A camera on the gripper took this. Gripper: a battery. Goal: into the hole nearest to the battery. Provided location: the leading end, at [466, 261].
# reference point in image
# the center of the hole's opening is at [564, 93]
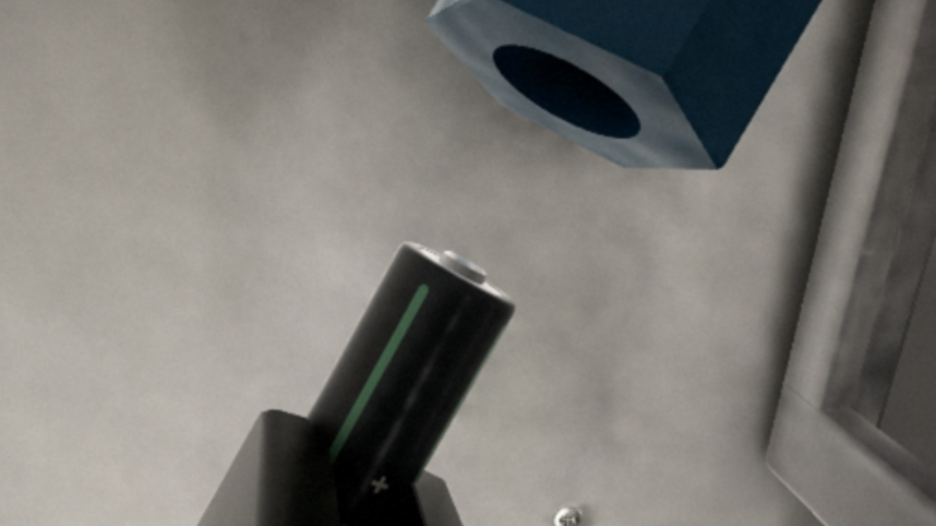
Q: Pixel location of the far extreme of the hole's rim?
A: [552, 114]
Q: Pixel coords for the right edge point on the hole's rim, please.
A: [637, 134]
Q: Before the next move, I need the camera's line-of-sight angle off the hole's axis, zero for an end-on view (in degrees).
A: 72
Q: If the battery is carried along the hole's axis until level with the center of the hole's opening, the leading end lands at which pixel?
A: [568, 90]
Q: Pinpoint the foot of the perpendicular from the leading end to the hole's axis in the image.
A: [464, 261]
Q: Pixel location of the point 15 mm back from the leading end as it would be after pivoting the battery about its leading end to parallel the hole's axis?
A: [394, 382]
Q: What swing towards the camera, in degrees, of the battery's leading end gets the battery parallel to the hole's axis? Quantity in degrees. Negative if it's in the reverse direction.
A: -9
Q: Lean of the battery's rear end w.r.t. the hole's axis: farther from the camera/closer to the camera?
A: Farther
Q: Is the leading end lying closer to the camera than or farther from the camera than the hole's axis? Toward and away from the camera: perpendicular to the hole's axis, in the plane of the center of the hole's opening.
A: Closer
